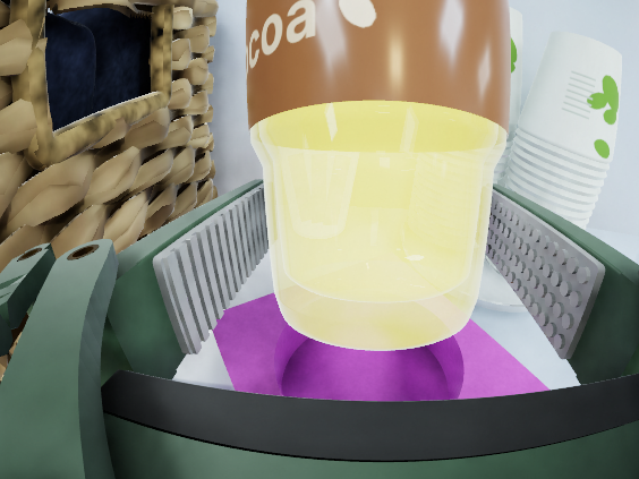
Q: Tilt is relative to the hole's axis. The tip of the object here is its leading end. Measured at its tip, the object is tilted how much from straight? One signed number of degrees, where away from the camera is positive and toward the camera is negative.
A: -23°
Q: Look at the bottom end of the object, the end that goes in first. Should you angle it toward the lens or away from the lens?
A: away
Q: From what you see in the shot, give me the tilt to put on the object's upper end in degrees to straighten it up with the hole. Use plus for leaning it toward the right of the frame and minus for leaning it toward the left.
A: 6°
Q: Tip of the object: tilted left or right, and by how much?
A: Right by 6°
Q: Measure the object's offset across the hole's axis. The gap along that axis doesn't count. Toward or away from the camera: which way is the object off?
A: Away from the camera
